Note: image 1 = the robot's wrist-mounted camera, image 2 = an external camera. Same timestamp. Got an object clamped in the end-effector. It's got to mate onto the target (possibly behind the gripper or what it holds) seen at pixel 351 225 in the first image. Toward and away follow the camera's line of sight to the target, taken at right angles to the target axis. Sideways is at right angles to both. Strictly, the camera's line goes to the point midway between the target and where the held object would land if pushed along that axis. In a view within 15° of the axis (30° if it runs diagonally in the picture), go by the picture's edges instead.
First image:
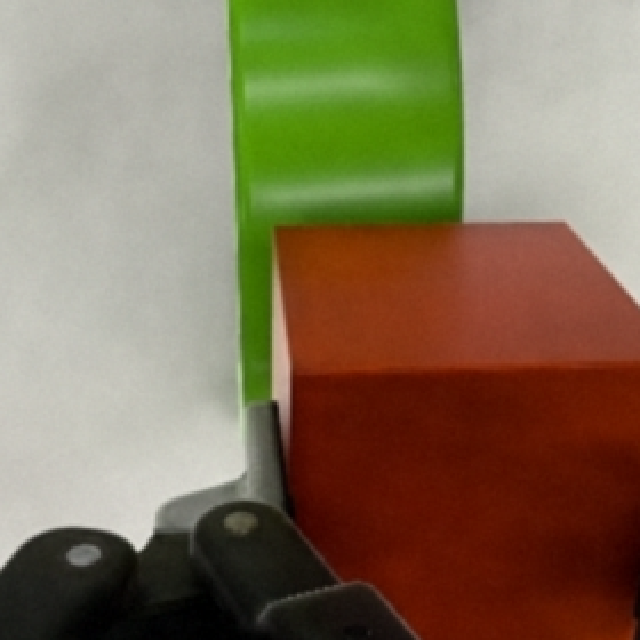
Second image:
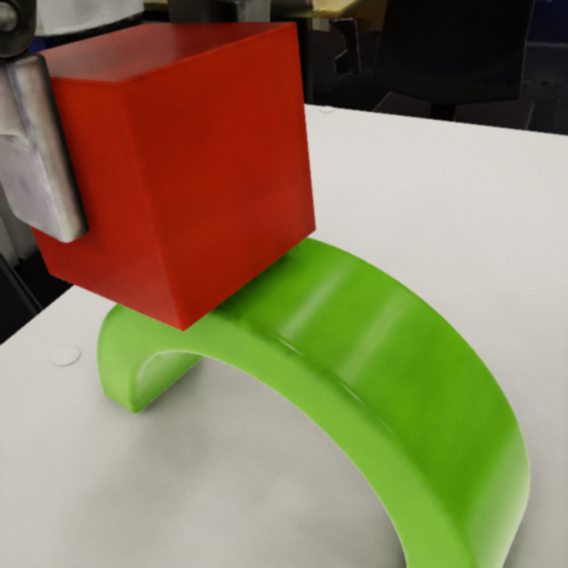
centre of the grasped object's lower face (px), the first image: (410, 353)
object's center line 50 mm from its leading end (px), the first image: (471, 521)
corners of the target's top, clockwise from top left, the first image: (234, 161), (466, 152), (461, 286), (240, 296)
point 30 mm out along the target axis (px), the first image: (376, 276)
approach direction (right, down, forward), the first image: [-0.05, -0.34, 0.94]
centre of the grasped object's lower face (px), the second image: (185, 252)
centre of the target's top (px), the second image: (279, 273)
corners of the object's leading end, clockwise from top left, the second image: (49, 275), (186, 198), (317, 230), (183, 333)
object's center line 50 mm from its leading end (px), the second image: (137, 52)
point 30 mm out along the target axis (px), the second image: (273, 167)
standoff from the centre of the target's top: 4 mm
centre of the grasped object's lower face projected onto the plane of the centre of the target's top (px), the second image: (187, 265)
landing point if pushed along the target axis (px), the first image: (406, 344)
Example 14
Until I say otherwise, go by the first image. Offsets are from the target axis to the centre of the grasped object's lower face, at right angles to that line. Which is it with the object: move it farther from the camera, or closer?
Move it closer to the camera, 25 mm.
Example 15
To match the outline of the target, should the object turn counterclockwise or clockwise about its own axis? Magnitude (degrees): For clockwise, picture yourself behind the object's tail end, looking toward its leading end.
counterclockwise, 1°
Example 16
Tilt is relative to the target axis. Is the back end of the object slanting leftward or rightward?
It slants leftward.
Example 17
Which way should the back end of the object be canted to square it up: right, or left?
It should be canted right.
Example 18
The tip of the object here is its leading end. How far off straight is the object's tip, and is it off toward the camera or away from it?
5°, toward the camera
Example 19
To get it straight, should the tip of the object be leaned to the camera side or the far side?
Lean it 5° to the far side.
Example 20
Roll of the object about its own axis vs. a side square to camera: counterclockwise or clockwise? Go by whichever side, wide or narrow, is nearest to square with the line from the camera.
clockwise
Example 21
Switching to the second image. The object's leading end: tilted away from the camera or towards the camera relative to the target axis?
towards
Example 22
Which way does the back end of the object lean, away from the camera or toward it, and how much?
Away from the camera, 4 degrees.
